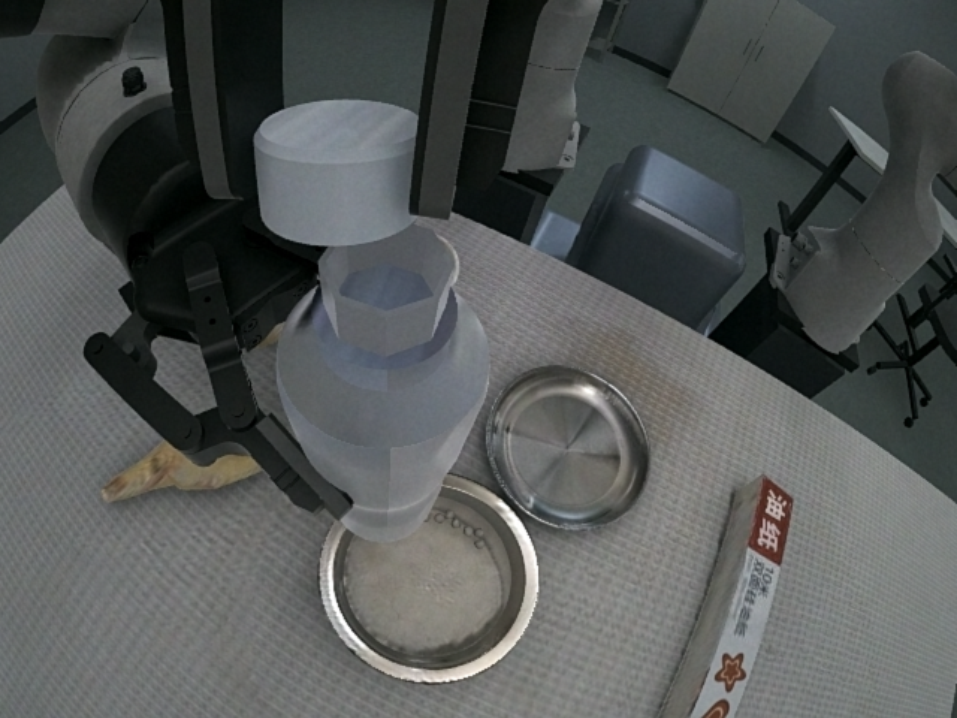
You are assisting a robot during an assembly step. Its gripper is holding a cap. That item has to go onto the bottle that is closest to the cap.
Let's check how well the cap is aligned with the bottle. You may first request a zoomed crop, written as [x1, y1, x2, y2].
[170, 50, 540, 420]
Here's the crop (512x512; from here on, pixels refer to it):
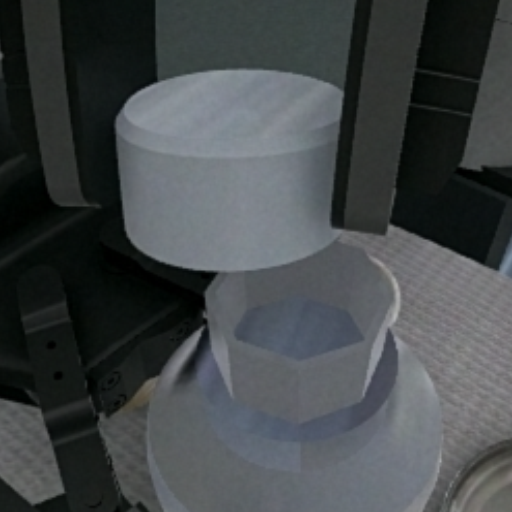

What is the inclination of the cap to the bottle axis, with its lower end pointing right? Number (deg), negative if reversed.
-1

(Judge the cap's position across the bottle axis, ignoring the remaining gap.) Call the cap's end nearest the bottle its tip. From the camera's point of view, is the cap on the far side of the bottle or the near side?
The far side

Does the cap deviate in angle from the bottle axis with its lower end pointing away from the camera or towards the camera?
Towards
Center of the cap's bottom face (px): (236, 210)
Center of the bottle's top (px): (299, 292)
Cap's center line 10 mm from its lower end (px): (236, 145)
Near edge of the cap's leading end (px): (231, 272)
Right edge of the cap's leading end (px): (346, 210)
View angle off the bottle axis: 43°
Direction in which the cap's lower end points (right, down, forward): [-0.17, 0.67, 0.73]
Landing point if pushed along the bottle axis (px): (237, 240)
